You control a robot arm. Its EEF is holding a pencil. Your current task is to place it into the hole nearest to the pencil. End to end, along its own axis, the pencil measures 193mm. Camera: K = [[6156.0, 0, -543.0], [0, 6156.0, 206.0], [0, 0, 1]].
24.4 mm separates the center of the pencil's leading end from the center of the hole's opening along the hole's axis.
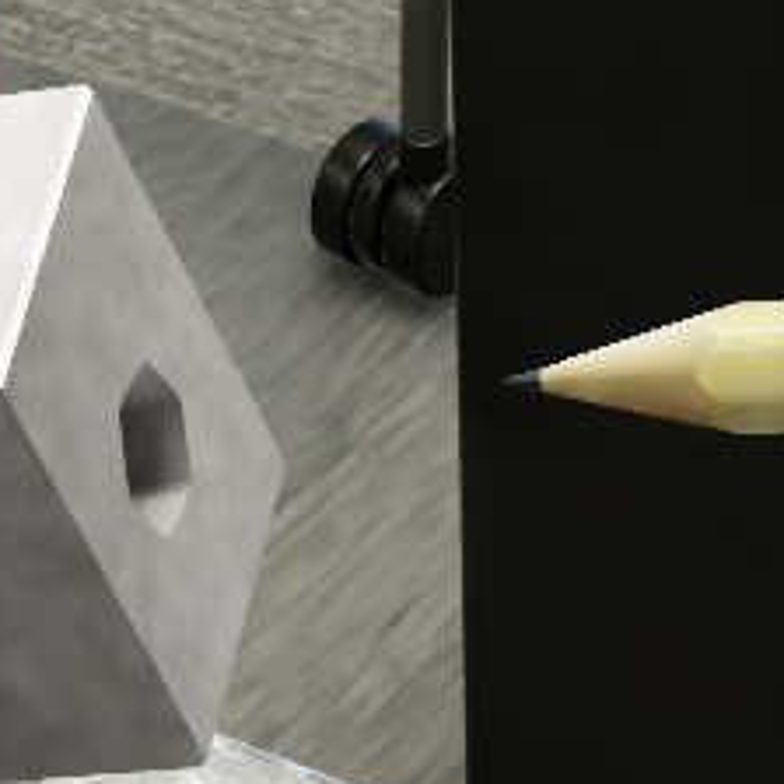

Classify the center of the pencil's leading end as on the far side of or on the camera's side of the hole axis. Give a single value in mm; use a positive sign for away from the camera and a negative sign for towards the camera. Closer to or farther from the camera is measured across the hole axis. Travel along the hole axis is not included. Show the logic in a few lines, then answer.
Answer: Leading end at (502, 382), hole at (155, 449)
Gap along the axis ≈ 24.4 mm
Pushed straight in, it lands at (158, 419)
Its miss has a component of 5.7 px away from the camera
Scale that way ≈ 6.02 px/mm
Offset = 5.7 / 6.02 = 0.9 mm
Final answer: 0.9
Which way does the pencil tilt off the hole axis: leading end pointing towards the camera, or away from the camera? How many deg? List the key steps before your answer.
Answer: Leading end at (502, 382)
10 mm back along its center line: (647, 374)
If it were straight, that would be at (649, 367)
The difference has a component of 2.5 px towards the camera
At about 5.19 px/mm, that's 2.5 / 5.19 = 0.5 mm
Its rear end leans asin(0.5 / 10) = 3° that way, so its leading end points away from the camera
Final answer: Away, 3°
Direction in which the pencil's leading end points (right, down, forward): [-0.84, 0.07, 0.54]
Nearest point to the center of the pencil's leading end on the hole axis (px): (500, 412)
